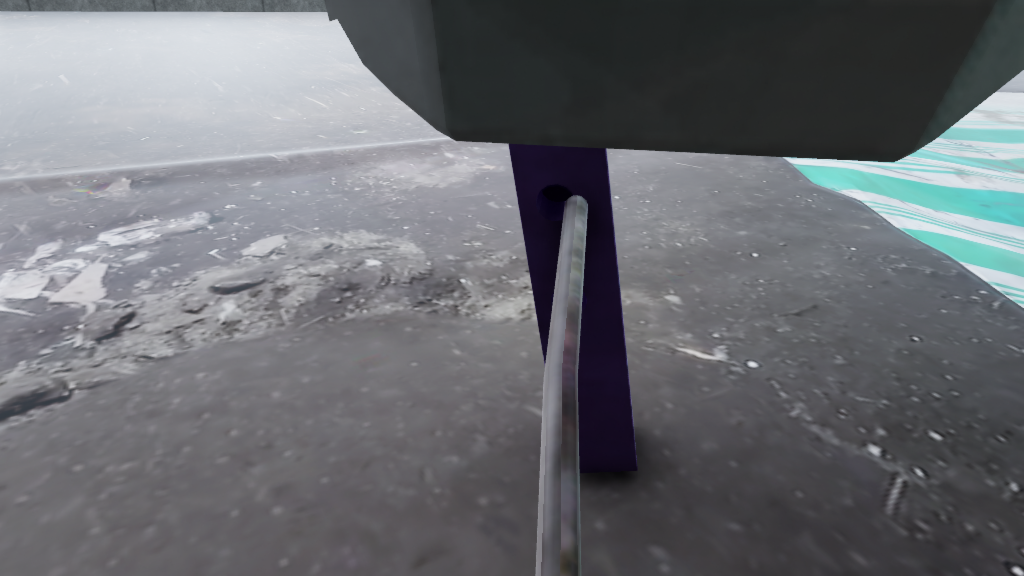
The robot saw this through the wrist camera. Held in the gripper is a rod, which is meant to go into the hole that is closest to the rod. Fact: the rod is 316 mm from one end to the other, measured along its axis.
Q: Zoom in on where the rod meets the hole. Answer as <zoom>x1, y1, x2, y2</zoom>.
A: <zoom>490, 140, 640, 290</zoom>
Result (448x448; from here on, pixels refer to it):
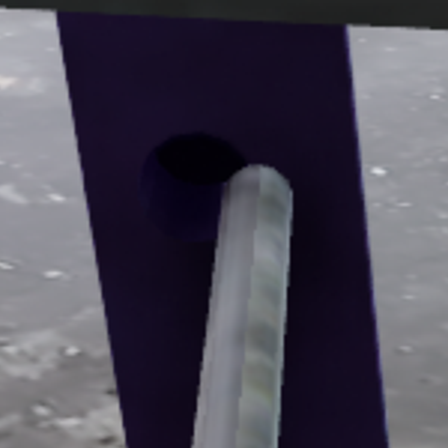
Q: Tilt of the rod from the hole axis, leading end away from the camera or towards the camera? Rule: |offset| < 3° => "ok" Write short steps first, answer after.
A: If it were straight, the rod would be seen about 18° from end-on
It's seen about 30° from end-on
Its rear end leans 30 - 18 = 12° away from the camera, so its leading end points towards the camera
Final answer: Towards
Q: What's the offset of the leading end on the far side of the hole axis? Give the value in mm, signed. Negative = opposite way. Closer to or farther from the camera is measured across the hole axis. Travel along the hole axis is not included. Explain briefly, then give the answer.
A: Leading end at (257, 186), hole at (194, 188)
Gap along the axis ≈ 0.4 mm
Pushed straight in, it lands at (258, 185)
Its miss has a component of 9.6 px towards the camera
Scale that way ≈ 8.86 px/mm
Offset = 9.6 / 8.86 = 1.1 mm
Final answer: -1.1
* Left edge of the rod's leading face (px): (226, 183)
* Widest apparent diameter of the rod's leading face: 64 px
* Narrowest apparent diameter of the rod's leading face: 55 px
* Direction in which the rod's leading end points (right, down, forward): [0.11, -0.61, 0.79]
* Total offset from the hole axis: 6.8 mm
